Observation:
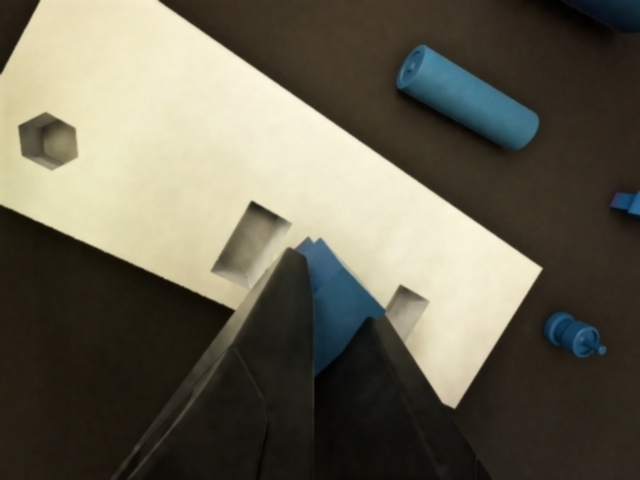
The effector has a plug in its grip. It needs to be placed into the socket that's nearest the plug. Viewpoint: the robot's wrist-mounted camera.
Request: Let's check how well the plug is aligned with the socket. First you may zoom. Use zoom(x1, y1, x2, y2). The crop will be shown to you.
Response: zoom(190, 160, 390, 360)
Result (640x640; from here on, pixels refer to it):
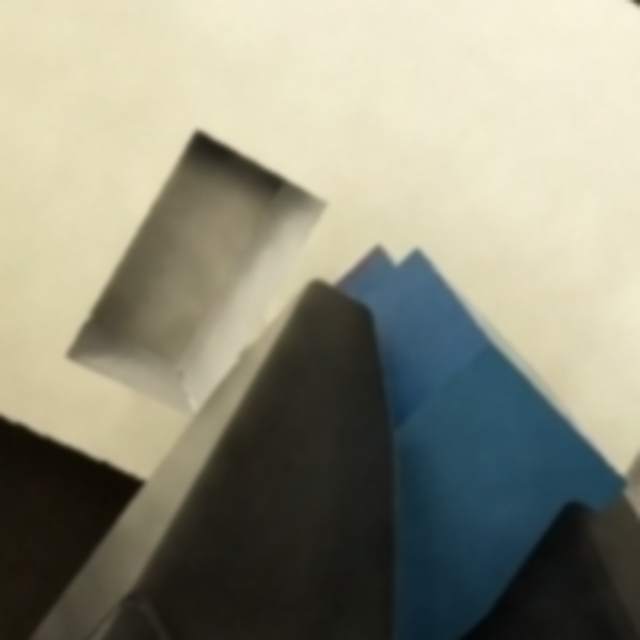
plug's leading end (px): (330, 359)
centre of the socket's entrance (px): (198, 278)
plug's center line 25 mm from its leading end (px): (409, 532)
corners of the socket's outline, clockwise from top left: (196, 128), (328, 203), (200, 421), (64, 357)
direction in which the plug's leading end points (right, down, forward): [-0.23, -0.30, 0.93]
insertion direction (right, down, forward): [-0.29, -0.23, 0.93]
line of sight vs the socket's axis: 16°
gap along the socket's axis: 20.2 mm
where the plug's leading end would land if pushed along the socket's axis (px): (275, 288)
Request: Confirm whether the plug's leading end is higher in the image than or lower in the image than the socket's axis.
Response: lower
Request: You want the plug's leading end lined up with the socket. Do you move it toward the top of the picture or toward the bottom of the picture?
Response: up
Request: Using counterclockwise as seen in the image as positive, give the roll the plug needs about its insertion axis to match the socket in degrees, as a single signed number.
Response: 16
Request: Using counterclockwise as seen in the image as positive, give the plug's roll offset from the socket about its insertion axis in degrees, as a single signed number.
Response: -16
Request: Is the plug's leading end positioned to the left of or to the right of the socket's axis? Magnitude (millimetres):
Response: right, 6.5 mm
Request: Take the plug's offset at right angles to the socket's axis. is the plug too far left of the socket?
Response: no
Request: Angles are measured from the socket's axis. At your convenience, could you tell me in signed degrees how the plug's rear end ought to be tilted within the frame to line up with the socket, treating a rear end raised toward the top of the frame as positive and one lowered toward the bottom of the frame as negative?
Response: +4°
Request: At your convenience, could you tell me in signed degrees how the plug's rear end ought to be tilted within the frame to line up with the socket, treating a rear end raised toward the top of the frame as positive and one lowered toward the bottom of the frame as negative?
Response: +4°
